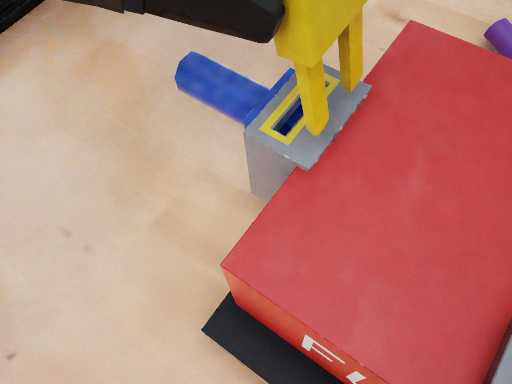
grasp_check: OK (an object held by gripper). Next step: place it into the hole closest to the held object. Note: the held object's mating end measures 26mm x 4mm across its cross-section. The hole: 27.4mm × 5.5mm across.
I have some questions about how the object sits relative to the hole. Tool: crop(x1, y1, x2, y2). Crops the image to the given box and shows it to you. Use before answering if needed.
crop(190, 0, 500, 310)
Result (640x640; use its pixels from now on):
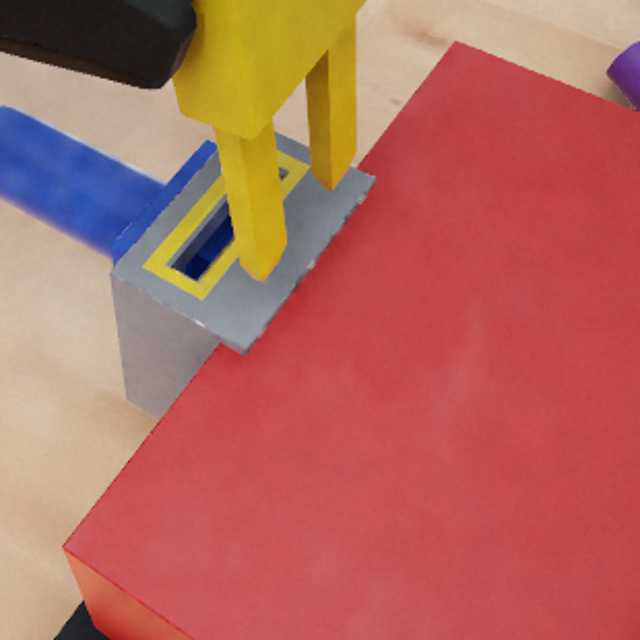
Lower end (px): (301, 224)
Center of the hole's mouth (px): (228, 215)
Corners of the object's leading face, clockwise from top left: (336, 165), (350, 171), (263, 286), (249, 279)
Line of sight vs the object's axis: 39°
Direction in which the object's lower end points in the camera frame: [0.22, 0.47, 0.86]
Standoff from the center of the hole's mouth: 11 mm
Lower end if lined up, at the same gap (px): (231, 170)
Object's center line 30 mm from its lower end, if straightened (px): (330, 63)
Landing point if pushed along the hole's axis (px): (293, 267)
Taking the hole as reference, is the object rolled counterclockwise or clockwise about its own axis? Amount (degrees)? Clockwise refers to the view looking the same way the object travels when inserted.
Clockwise, 1°
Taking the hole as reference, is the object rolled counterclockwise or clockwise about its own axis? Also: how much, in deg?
Clockwise, 1°
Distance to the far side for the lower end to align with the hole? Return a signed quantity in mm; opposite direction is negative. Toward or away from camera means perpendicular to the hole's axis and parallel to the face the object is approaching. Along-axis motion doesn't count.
10
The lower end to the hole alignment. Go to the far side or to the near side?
Far side
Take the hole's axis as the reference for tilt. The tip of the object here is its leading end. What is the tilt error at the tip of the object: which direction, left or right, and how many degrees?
Right, 10°
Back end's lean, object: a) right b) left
b
